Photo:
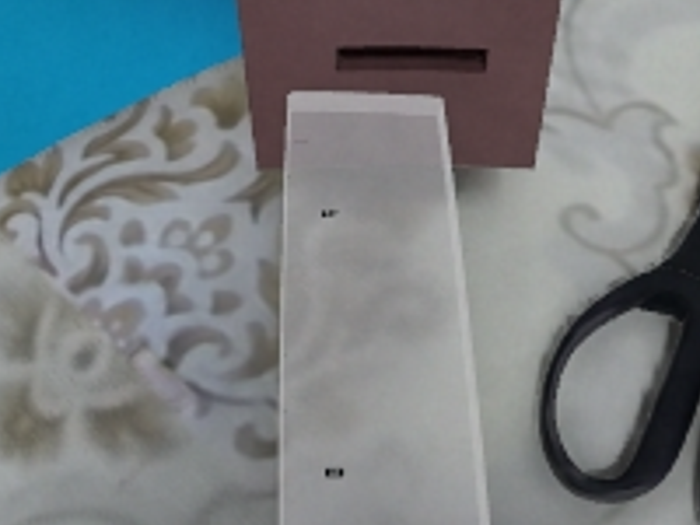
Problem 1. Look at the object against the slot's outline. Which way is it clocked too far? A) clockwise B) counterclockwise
A
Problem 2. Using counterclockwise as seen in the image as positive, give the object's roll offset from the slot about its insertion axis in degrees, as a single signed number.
-5
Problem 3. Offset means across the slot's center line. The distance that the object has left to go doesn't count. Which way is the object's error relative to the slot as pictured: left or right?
Left
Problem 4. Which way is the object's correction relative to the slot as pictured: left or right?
Right
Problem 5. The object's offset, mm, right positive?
-9.6 mm
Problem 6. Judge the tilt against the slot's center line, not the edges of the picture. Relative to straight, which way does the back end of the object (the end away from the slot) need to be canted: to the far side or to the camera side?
Camera side
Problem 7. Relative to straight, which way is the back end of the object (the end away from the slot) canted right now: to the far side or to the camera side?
Far side
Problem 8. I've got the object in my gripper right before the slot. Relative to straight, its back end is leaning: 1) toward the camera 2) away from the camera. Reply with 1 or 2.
2
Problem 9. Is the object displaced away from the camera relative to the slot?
Yes
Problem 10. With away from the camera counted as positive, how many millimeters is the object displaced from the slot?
3.5 mm
